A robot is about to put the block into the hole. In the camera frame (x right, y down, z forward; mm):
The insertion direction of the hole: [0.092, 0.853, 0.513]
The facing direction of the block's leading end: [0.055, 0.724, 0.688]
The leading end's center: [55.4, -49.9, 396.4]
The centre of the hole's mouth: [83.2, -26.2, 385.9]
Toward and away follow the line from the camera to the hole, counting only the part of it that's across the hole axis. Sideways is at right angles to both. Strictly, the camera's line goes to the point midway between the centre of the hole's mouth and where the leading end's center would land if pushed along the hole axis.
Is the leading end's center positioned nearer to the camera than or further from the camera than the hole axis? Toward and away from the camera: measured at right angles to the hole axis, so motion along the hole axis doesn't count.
Further
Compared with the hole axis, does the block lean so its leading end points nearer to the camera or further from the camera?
Further
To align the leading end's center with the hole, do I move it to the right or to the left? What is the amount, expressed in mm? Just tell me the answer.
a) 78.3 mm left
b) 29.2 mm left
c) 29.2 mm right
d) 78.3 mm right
c
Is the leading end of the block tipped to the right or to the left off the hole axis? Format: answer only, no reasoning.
Left
